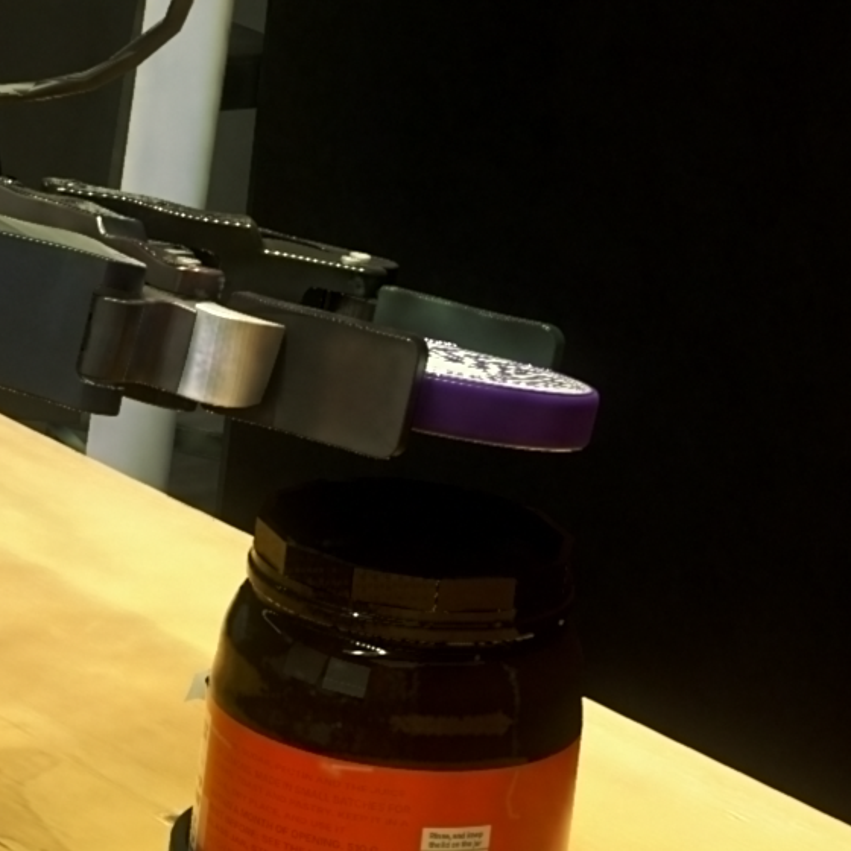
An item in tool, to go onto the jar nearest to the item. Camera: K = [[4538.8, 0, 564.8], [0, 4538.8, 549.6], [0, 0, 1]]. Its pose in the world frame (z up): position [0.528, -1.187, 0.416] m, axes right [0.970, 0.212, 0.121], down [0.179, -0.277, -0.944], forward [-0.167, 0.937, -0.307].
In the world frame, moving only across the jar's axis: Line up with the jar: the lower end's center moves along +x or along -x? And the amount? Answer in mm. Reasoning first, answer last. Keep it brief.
Move right ≈ 3.3 mm, along [0.98, 0.21, 0.00]
Move farther from the camera ≈ 4.9 mm, along [-0.21, 0.98, 0.00]
x: 3.3 × 0.98 + 4.9 × -0.21 = 2.2 mm
Answer: +x, 2.2 mm
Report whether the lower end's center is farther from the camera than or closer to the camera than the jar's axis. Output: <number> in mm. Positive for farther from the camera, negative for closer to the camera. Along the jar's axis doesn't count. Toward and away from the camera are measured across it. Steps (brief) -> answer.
Lower end at (412, 408), jar at (417, 526)
Gap along the axis ≈ 24.0 mm
Pushed straight on, it lands at (398, 532)
Its miss has a component of 8.1 px closer to the camera
Scale that way ≈ 1.65 px/mm
Offset = 8.1 / 1.65 = 4.9 mm
Answer: -4.9
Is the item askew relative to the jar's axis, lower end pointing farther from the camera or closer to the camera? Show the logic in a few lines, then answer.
Lower end at (412, 408)
10 mm back along its center line: (423, 354)
If it were straight, that would be at (418, 355)
The difference has a component of 2.5 px farther from the camera
At about 1.48 px/mm, that's 2.5 / 1.48 = 1.7 mm
Its rear end leans asin(1.7 / 10) = 10° that way, so its lower end points closer to the camera
Answer: closer
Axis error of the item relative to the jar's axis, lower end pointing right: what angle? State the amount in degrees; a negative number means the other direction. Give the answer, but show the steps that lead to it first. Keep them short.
Lower end at (412, 408)
10 mm back along its center line: (423, 354)
If it were straight, that would be at (418, 355)
The difference has a component of 5.1 px right
At about 5.48 px/mm, that's 5.1 / 5.48 = 0.9 mm
Its rear end leans asin(0.9 / 10) = 5° that way, so its lower end points left
Answer: -5
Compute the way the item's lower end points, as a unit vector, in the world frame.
[-0.06, -0.18, -0.98]
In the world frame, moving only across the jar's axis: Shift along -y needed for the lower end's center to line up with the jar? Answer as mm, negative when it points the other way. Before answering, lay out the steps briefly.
Move right ≈ 3.3 mm, along [0.98, 0.21, 0.00]
Move farther from the camera ≈ 4.9 mm, along [-0.21, 0.98, 0.00]
y: 3.3 × 0.21 + 4.9 × 0.98 = 5.5 mm
Answer: -5.5
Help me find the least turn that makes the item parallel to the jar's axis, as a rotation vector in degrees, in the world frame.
[11, -3, 0]
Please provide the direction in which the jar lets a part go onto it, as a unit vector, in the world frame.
[0.00, 0.00, -1.00]
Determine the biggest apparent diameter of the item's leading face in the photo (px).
359 px
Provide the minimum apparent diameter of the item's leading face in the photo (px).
42 px
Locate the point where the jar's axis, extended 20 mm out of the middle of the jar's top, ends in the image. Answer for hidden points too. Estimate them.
(429, 423)
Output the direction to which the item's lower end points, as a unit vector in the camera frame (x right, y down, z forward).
[-0.21, 0.97, 0.14]
